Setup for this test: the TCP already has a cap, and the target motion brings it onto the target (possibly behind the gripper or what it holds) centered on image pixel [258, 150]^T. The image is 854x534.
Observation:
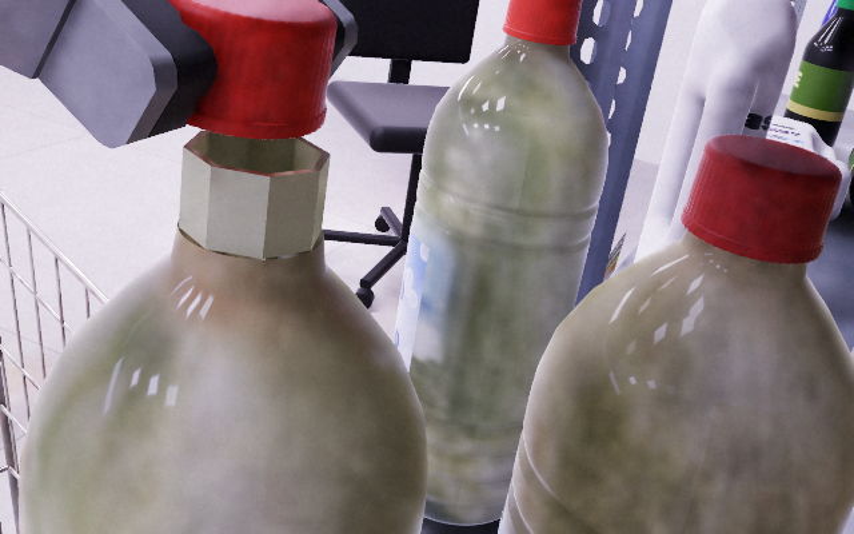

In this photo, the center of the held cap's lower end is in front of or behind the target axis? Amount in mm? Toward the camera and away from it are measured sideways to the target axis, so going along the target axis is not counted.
Behind, 5 mm
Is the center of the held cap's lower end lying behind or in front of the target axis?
Behind
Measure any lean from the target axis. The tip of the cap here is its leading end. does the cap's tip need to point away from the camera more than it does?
no
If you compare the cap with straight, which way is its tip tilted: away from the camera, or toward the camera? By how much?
Away from the camera, 3 degrees
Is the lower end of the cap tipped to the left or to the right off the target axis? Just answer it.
Left
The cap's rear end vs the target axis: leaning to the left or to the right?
Right
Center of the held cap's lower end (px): (237, 105)
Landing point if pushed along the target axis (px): (234, 138)
